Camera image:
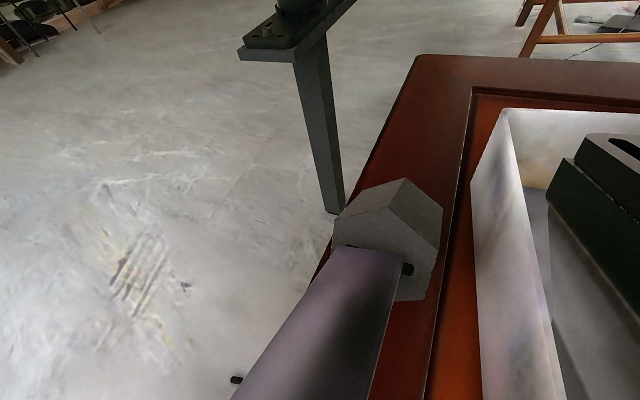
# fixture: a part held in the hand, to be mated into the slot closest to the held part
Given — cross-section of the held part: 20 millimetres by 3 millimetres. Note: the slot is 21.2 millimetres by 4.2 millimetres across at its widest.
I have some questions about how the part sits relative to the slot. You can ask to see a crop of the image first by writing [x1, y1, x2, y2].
[260, 200, 460, 400]
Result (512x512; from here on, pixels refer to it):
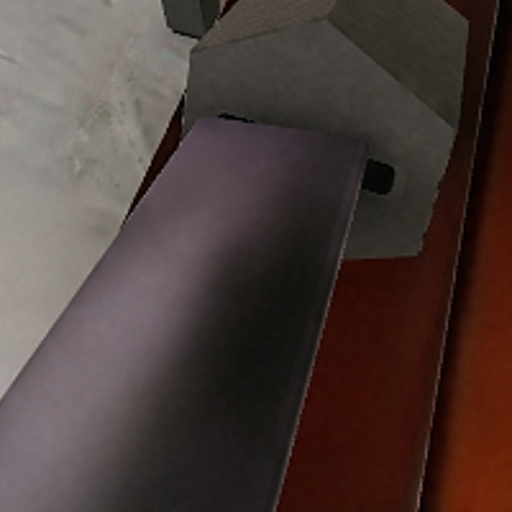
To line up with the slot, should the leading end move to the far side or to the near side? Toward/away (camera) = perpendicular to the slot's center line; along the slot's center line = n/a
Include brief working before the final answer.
Leading end at [278, 137], slot at [300, 152]
Gap along the axis ≈ 1.4 mm
Pushed straight in, it lands at [282, 131]
Its miss has a component of 9.7 px to the near side
Scale that way ≈ 7.02 px/mm
Offset = 9.7 / 7.02 = 1.4 mm
Final answer: far side
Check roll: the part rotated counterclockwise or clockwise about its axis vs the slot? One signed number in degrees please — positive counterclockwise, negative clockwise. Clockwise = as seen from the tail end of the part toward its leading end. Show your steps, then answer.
Across its leading end, its midline runs from [198, 125] to [368, 150]
Matched to the slot, that would run from [198, 112] to [367, 164]
So it's rolled about 11° counterclockwise
Final answer: 11
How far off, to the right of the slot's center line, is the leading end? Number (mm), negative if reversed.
-2.9
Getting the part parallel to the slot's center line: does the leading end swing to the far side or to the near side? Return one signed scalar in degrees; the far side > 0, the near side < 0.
1
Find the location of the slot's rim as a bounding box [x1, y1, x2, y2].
[214, 110, 398, 197]
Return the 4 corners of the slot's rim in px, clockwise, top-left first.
[217, 110], [398, 167], [389, 197], [214, 139]
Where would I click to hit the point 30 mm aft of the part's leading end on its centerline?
[179, 342]
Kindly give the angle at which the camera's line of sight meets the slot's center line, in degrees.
35 degrees
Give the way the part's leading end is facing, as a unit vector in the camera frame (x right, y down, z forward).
[0.42, -0.36, 0.84]
